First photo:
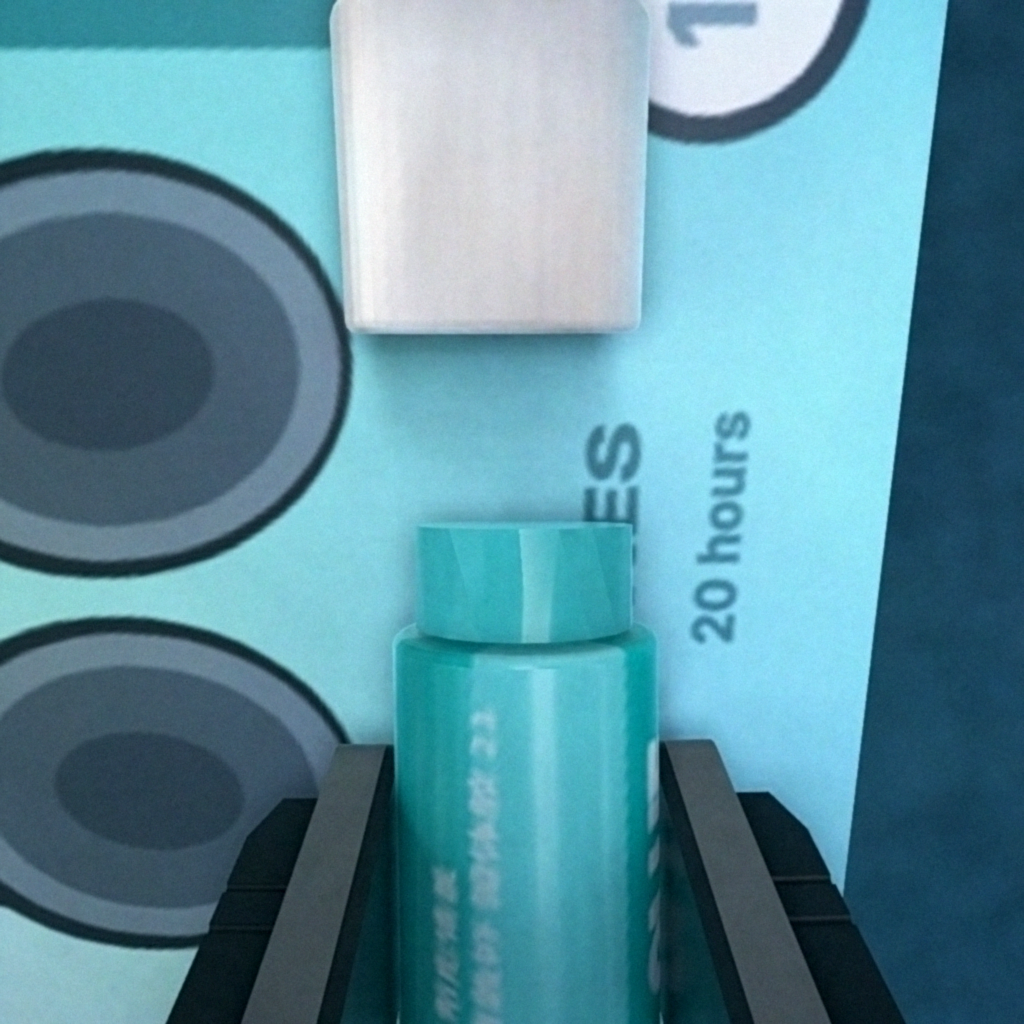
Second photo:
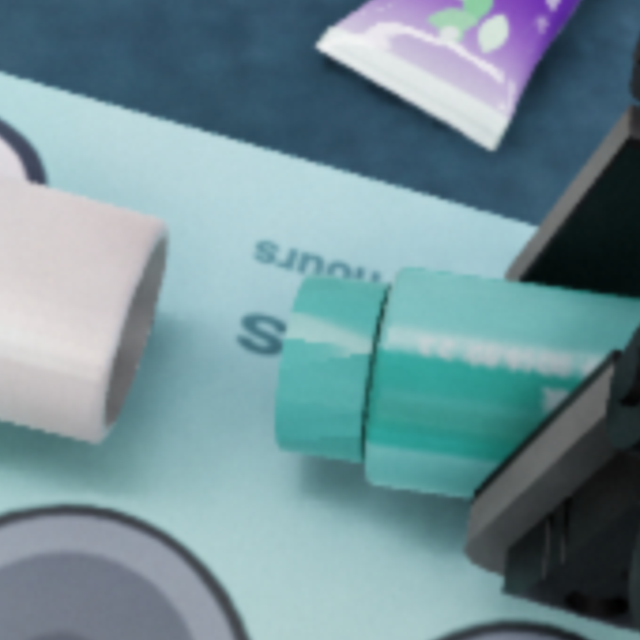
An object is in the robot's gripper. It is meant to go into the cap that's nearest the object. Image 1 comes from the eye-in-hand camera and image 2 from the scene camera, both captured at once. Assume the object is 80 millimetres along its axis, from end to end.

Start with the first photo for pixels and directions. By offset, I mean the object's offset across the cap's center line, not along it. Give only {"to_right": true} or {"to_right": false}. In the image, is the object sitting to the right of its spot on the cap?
{"to_right": true}

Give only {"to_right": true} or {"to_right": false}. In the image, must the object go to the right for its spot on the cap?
{"to_right": false}

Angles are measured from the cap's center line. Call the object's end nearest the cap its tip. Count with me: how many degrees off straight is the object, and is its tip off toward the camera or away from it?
12 degrees, away from the camera.

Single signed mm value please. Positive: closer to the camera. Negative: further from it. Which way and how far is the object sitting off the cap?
-2

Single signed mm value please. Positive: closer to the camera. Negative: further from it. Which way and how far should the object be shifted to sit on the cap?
2
